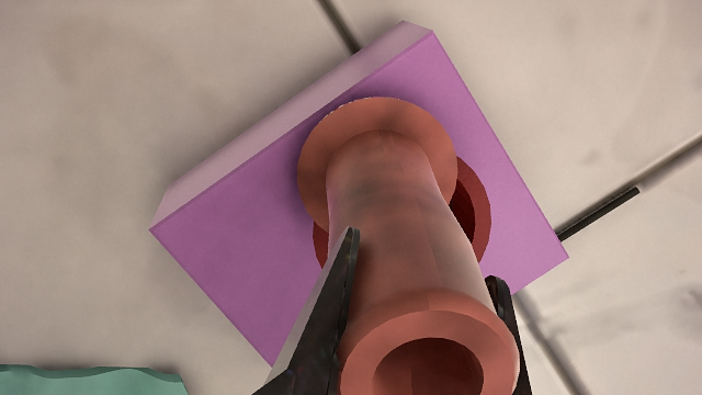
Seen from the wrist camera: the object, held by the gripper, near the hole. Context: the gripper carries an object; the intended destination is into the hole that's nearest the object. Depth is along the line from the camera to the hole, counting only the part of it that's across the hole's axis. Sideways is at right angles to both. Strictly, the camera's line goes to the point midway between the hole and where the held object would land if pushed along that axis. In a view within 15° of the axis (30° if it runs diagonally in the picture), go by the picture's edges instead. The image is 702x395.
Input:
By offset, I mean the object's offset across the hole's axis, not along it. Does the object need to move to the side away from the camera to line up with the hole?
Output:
Yes
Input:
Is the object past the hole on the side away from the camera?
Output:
No
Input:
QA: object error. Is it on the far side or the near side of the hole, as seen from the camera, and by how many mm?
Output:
Near side, 22.9 mm
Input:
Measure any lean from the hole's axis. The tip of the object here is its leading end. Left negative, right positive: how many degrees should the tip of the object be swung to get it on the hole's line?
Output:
-6°
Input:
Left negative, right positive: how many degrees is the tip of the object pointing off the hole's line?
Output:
6°
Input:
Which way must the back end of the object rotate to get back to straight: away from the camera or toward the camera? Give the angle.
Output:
Toward the camera, 2°
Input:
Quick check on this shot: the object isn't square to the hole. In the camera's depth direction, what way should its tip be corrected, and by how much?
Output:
Away from the camera, 2°
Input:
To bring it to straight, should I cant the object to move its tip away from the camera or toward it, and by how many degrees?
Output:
Tip away from the camera, 2°
